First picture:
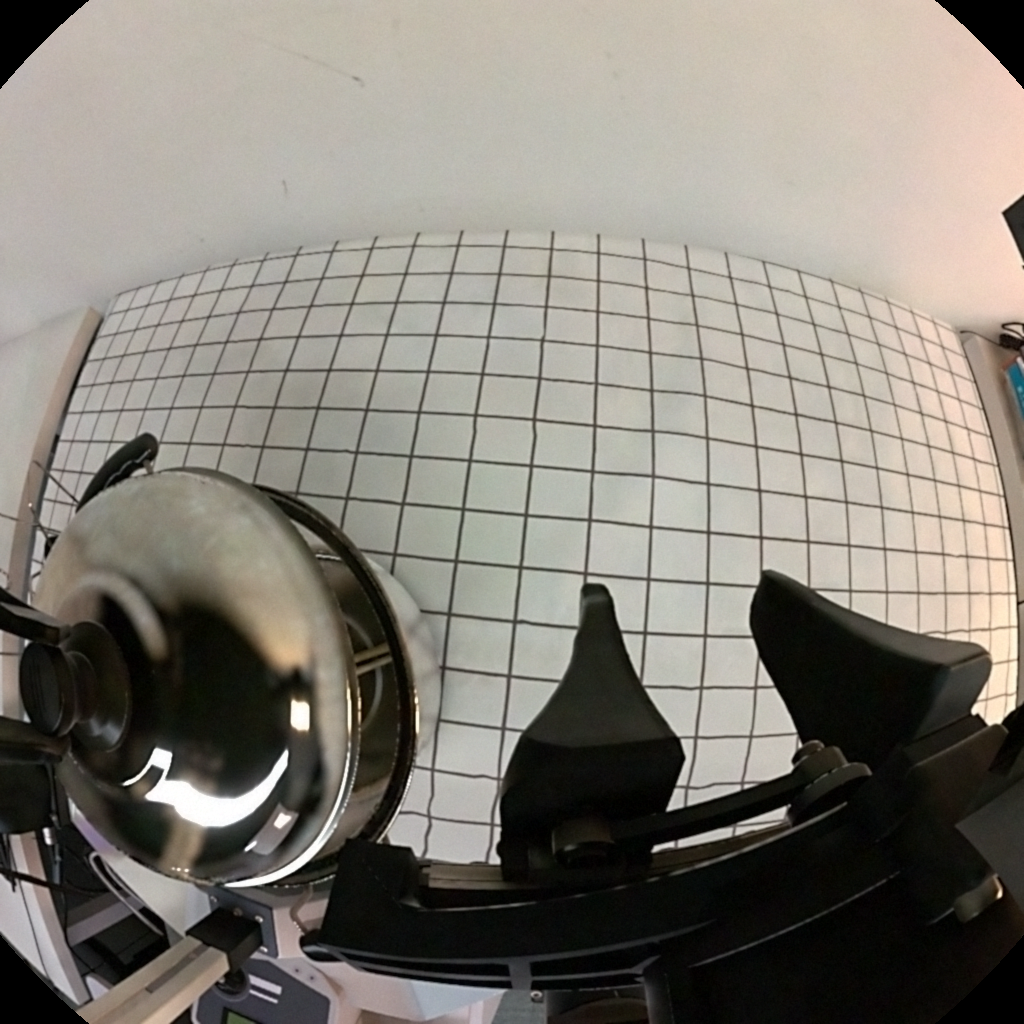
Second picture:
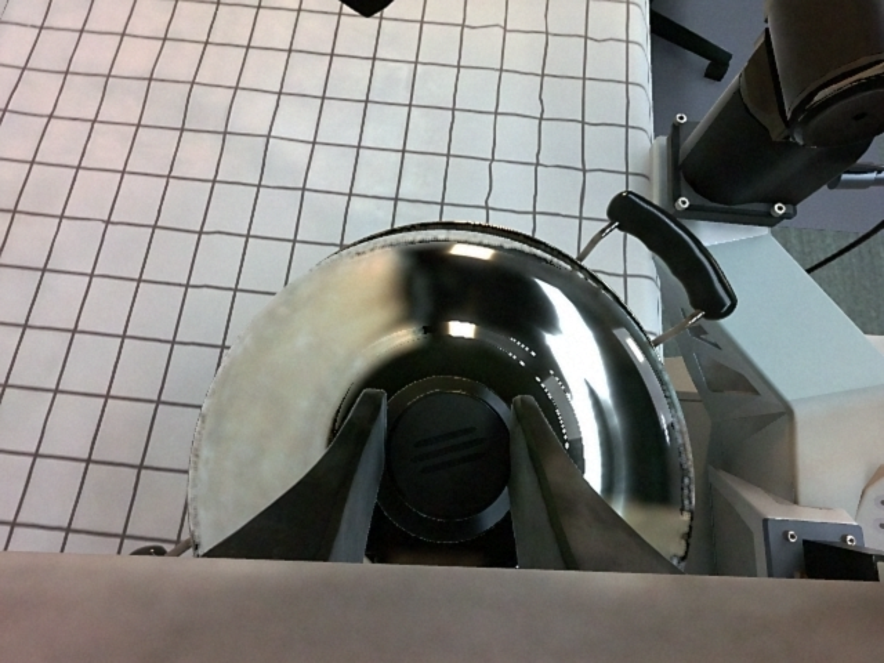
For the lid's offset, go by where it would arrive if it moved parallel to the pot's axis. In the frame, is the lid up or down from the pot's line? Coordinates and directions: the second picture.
It's down from the line in the frame.
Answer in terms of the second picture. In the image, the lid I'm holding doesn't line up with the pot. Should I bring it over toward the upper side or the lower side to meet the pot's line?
upper
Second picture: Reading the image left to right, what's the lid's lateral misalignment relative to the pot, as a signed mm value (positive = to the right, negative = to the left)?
-4.8 mm
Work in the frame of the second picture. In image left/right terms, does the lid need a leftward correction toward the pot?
No
